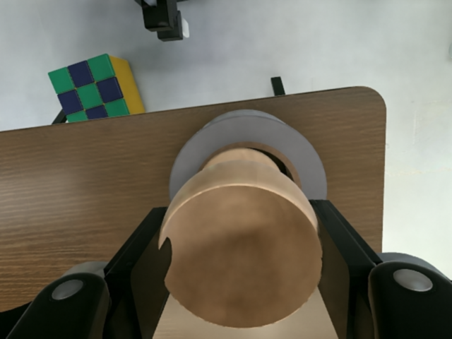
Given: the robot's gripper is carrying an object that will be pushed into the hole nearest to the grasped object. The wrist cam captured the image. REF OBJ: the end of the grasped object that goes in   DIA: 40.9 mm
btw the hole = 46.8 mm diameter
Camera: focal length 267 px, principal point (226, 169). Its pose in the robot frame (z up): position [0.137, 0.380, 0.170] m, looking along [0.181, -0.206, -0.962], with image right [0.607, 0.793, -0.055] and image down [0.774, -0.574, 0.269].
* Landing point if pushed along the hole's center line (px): (240, 188)
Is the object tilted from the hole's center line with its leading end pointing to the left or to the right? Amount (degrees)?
0 deg
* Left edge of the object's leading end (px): (198, 190)
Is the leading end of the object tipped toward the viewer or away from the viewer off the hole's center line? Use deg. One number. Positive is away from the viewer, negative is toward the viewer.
0
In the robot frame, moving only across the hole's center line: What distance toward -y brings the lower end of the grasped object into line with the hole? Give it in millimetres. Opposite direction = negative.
-0.3
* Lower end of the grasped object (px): (240, 189)
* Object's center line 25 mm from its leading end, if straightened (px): (240, 211)
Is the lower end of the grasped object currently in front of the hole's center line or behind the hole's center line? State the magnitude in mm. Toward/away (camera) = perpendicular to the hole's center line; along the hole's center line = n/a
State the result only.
3.4 mm in front
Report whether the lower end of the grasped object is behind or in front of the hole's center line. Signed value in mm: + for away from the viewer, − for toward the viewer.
-3.4
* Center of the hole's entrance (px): (246, 195)
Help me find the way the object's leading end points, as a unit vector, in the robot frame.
[0.01, 0.00, -1.00]
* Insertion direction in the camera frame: [0.06, -0.27, 0.96]
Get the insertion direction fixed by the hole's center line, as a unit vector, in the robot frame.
[0.00, 0.00, -1.00]
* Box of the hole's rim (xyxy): [198, 147, 295, 238]
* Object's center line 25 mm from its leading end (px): (240, 211)
